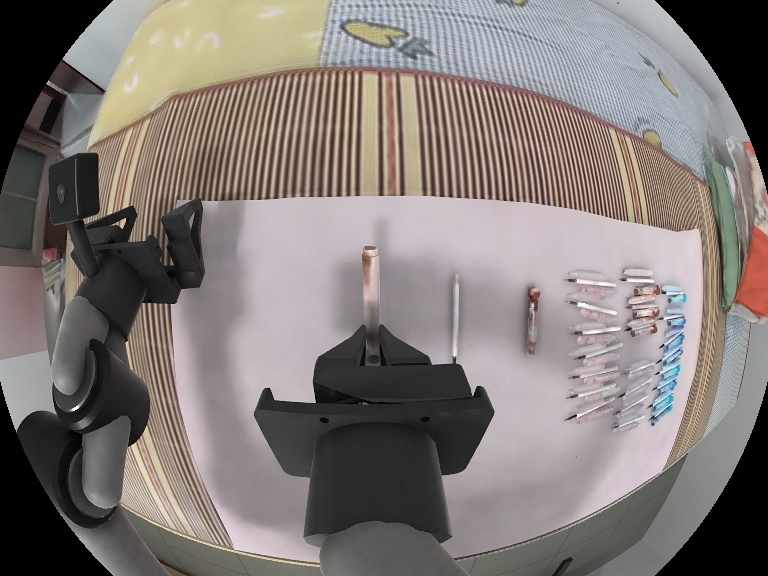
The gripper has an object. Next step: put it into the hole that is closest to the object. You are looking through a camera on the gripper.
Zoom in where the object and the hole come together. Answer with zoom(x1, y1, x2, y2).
zoom(340, 290, 440, 390)
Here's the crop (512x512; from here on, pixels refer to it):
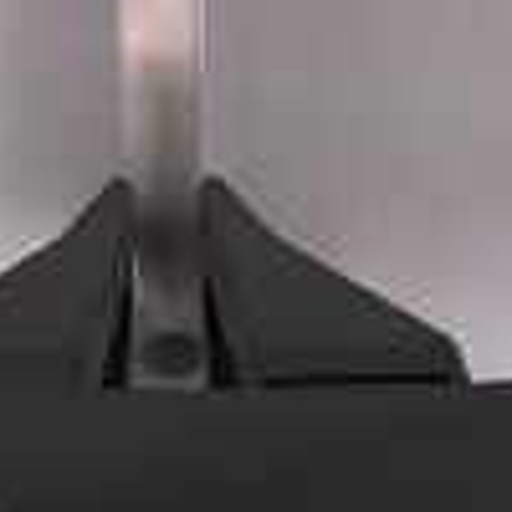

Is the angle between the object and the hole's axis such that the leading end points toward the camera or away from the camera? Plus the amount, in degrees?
Away, 2°

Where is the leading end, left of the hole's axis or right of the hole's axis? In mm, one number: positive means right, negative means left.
0.0

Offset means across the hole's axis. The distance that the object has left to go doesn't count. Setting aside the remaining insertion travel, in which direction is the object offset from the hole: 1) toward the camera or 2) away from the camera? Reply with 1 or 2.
2

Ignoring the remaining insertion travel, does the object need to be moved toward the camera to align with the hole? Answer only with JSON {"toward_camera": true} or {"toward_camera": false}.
{"toward_camera": true}

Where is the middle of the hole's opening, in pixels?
(171, 354)

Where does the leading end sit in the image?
(170, 325)

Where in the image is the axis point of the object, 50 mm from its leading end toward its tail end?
(161, 41)

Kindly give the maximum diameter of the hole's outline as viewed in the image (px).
70 px

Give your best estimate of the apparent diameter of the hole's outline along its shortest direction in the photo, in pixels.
45 px

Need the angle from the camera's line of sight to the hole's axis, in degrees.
49°

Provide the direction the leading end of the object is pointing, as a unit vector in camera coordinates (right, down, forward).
[0.00, 0.89, 0.46]

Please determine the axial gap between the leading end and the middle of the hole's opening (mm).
3.5 mm

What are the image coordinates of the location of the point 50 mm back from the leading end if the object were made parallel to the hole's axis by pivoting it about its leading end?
(160, 35)

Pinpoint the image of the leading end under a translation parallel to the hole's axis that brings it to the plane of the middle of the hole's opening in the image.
(170, 342)
